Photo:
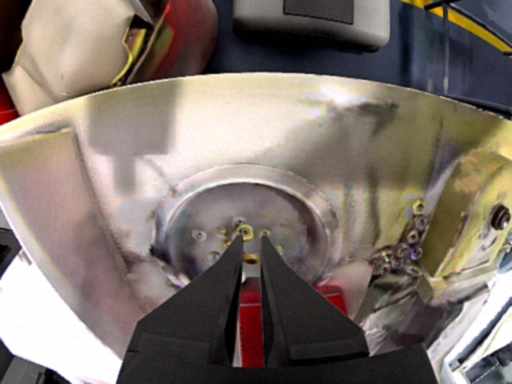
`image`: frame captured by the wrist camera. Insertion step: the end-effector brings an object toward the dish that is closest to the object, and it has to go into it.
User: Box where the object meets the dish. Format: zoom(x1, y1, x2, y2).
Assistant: zoom(160, 80, 440, 360)
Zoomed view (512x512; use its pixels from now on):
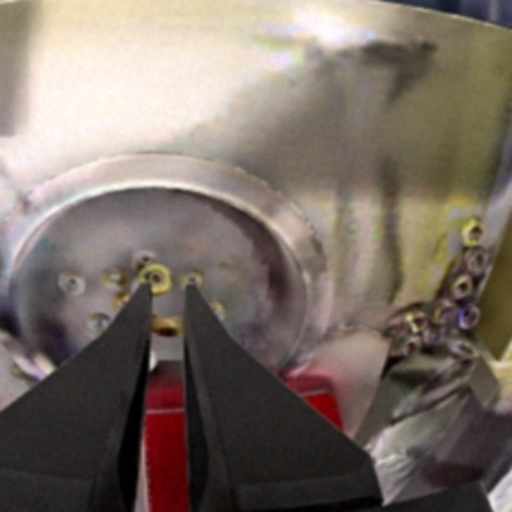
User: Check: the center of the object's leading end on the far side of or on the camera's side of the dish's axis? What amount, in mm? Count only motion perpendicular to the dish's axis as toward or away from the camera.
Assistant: camera's side, 5.0 mm
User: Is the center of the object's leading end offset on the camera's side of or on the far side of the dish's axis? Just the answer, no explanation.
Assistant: camera's side
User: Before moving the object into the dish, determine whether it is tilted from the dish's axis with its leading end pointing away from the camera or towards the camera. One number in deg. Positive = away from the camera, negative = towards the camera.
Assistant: -29
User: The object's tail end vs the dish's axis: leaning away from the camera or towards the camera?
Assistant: away
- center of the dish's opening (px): [156, 326]
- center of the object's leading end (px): [168, 321]
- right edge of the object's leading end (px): [187, 322]
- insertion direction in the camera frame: [0.01, -0.43, 0.90]
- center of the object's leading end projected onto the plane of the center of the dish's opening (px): [168, 315]
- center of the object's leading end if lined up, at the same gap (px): [155, 333]
